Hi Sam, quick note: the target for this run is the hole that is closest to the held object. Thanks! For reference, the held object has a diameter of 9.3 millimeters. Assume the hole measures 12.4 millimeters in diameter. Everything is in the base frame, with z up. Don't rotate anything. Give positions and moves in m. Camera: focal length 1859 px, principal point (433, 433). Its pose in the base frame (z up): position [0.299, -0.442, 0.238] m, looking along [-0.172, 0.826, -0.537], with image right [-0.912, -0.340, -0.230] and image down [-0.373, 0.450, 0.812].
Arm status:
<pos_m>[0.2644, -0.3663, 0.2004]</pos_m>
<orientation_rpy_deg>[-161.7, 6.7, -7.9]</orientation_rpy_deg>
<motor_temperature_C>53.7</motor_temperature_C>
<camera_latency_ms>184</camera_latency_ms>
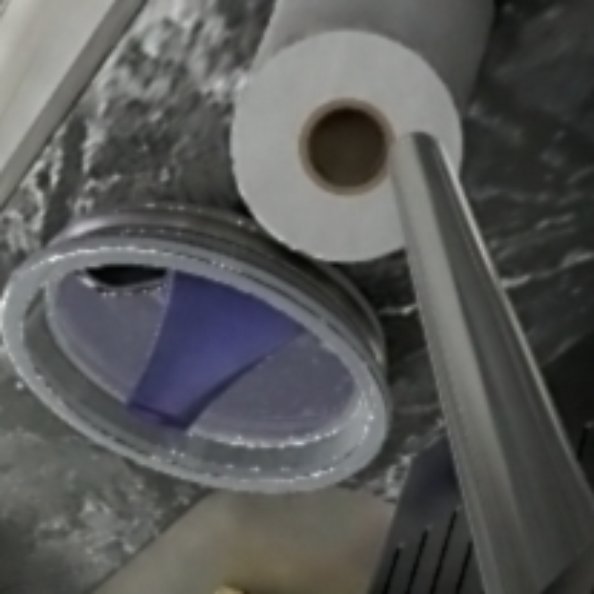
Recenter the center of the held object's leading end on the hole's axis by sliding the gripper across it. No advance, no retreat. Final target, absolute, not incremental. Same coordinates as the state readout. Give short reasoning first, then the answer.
Now at [0.2644, -0.3663, 0.2004]
Move by [0.0099, 0.0023, 0.0022]
x: 0.2644 + 0.0099 = 0.2743
y: -0.3663 + 0.0023 = -0.3640
z: 0.2004 + 0.0022 = 0.2026
Answer: [0.2743, -0.3640, 0.2026]

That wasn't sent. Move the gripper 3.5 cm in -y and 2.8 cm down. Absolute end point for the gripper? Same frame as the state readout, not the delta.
[0.2644, -0.4013, 0.1724]
